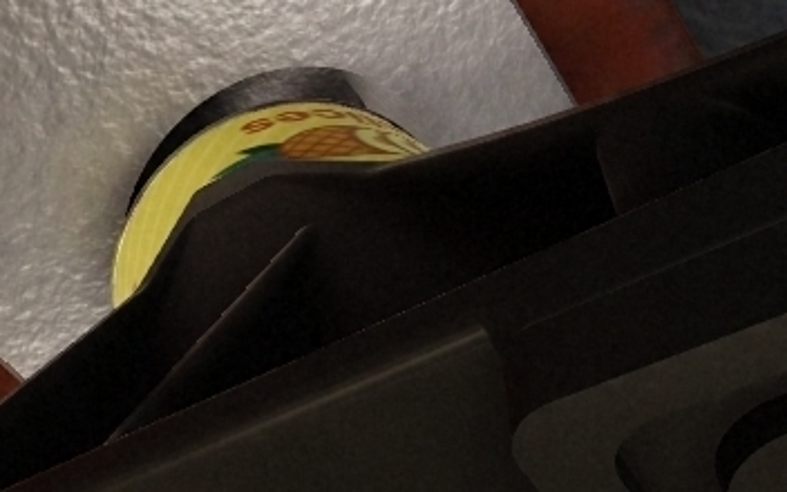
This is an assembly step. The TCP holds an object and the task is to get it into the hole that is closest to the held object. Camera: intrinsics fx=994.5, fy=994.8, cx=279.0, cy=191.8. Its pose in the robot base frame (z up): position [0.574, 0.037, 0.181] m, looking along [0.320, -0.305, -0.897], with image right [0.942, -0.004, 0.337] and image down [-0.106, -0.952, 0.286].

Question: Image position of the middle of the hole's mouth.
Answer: [297, 241]

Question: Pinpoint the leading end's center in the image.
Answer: [293, 275]

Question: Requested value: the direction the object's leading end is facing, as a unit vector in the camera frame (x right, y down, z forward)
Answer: [-0.28, -0.32, 0.91]

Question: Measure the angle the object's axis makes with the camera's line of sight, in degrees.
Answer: 29°

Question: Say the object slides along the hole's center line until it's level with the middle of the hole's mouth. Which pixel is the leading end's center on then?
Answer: [277, 259]

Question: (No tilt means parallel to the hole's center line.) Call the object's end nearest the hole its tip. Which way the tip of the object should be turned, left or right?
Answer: It should be turned to the left.

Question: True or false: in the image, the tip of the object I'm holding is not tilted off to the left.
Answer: True

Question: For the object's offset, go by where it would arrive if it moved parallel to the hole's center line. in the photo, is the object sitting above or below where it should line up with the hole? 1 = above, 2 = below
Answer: 2

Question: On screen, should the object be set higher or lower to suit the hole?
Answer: higher

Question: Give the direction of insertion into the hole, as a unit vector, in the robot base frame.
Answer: [0.00, 0.00, -1.00]

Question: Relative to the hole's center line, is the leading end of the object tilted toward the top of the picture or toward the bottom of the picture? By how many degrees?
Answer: Up, 2°

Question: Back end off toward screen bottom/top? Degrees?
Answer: Toward screen bottom, 2°

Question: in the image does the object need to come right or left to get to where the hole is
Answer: right

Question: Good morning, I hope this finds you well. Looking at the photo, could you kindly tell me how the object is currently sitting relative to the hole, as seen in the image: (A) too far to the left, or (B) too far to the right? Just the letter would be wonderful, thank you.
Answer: A

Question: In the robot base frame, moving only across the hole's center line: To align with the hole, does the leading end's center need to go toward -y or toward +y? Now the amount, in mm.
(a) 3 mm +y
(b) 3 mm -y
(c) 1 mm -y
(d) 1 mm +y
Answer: a

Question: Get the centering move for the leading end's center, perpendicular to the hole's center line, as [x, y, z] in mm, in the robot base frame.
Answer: [4.0, 3.1, 0.0]

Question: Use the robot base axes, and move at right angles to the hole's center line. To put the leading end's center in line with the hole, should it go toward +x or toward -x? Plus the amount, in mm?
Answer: +x, 4 mm
